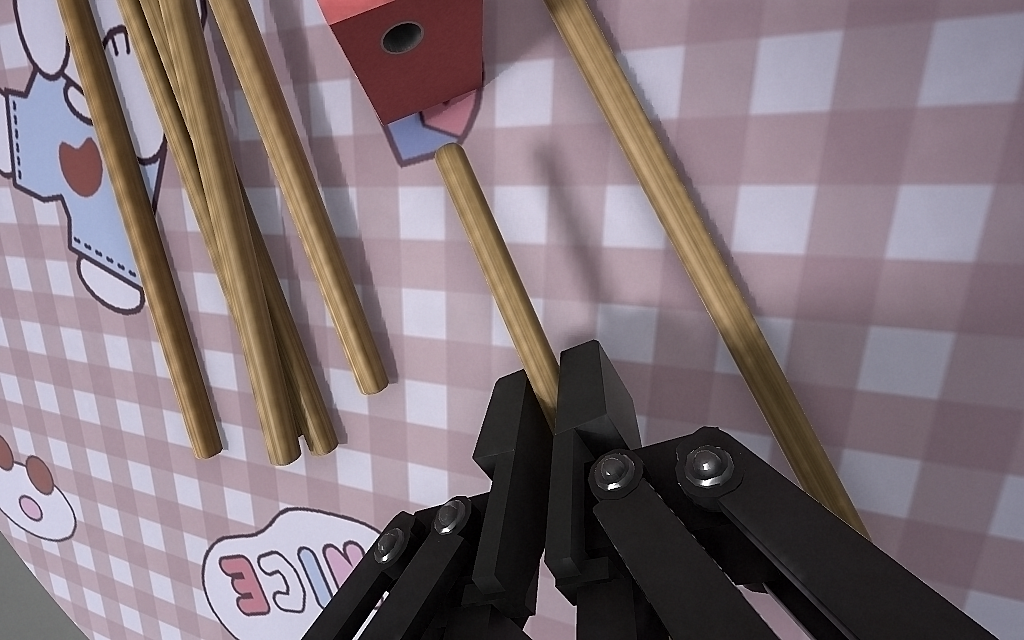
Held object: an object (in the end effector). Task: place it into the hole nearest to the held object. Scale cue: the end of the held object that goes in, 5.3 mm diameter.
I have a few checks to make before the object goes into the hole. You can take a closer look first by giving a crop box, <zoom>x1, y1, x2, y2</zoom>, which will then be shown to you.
<zoom>240, 0, 670, 430</zoom>
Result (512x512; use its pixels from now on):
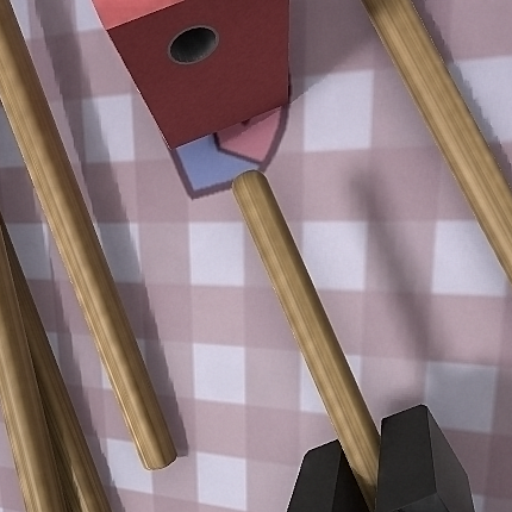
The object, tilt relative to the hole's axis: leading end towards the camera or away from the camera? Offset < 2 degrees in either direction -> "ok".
ok
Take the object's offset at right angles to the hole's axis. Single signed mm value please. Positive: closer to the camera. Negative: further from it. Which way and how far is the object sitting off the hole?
-3.3
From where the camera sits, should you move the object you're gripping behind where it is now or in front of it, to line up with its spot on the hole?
In front
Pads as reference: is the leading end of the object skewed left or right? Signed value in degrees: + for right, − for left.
0.2
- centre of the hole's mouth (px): [193, 45]
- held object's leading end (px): [245, 176]
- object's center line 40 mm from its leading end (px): [358, 434]
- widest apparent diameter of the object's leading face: 37 px
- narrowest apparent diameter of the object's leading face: 13 px
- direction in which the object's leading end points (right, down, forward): [-0.40, -0.91, -0.08]
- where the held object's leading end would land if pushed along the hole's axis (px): [196, 61]
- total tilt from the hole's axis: 0.8 degrees
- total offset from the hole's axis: 3.4 mm
